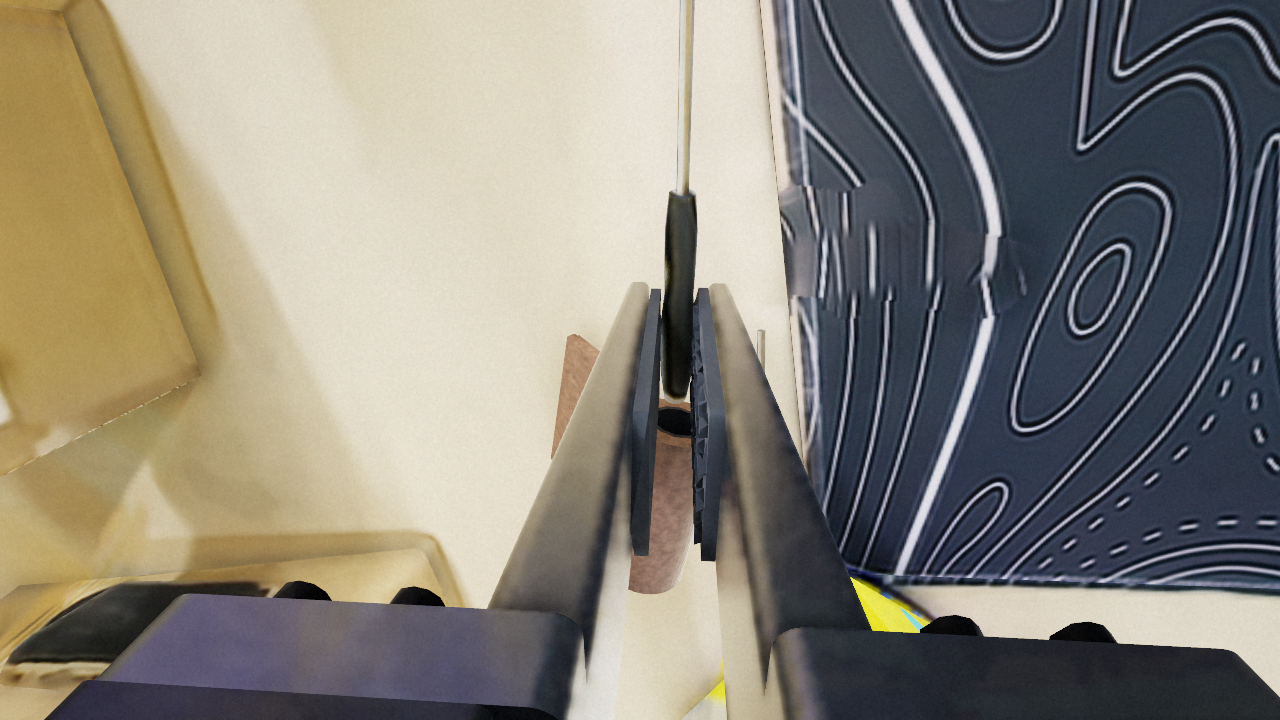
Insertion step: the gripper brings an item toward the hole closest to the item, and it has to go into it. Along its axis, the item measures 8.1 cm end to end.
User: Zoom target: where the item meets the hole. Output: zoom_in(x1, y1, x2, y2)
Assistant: zoom_in(560, 290, 750, 480)
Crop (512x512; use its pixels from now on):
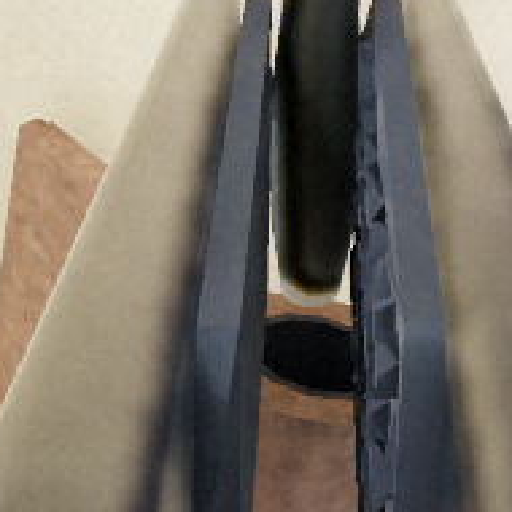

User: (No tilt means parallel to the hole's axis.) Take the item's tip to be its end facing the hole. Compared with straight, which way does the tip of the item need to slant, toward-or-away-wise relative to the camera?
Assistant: Toward the camera

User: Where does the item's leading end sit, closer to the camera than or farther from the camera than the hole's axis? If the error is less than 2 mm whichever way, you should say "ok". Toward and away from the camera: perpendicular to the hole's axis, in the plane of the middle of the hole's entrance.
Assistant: ok
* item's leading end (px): (310, 287)
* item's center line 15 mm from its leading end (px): (315, 139)
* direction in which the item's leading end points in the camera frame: [0.01, 0.79, 0.61]
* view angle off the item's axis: 48.9°
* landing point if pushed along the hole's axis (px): (295, 349)
